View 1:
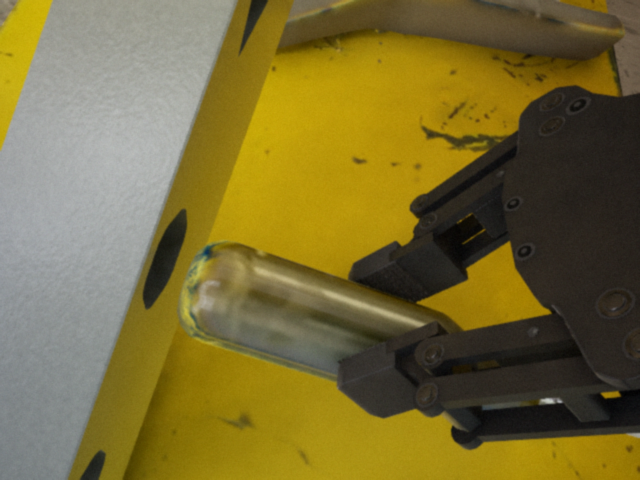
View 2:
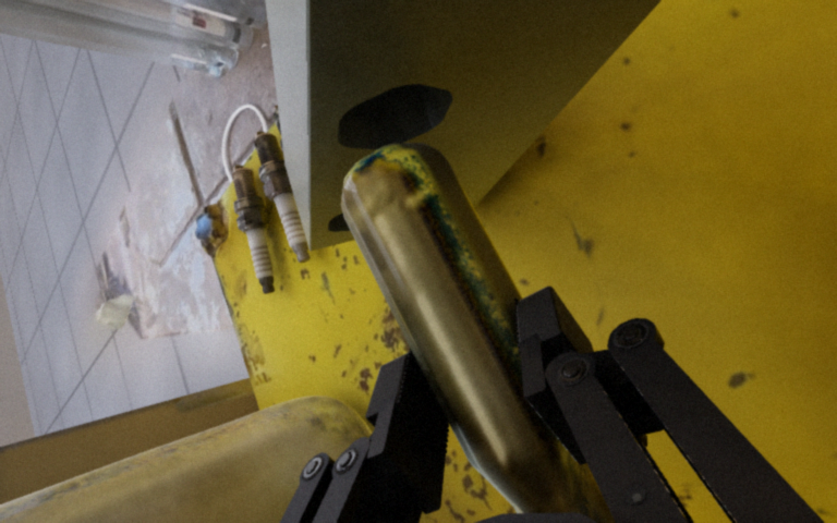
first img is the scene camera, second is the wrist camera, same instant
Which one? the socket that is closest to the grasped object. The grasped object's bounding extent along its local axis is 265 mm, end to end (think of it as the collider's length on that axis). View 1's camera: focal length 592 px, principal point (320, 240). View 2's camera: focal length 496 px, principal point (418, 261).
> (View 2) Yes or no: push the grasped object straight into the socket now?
No. Swing the grasped object's back end 8.9° left and 2.2° towards the camera, pivoting on its leading end. Shift the grasped object 7 mm right and 1 mm towards the camera. Then push it straight in.
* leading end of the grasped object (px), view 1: (184, 280)
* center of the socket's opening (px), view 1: (166, 258)
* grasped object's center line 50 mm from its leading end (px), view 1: (358, 336)
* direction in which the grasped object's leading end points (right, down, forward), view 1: [-0.93, -0.32, -0.17]
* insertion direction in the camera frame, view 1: [-0.94, -0.34, -0.01]
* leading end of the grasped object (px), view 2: (379, 159)
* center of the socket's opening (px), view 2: (394, 120)
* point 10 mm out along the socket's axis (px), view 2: (407, 157)
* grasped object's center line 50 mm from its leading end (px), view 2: (476, 347)
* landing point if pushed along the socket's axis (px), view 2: (369, 130)
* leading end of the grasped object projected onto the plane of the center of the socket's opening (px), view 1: (156, 270)
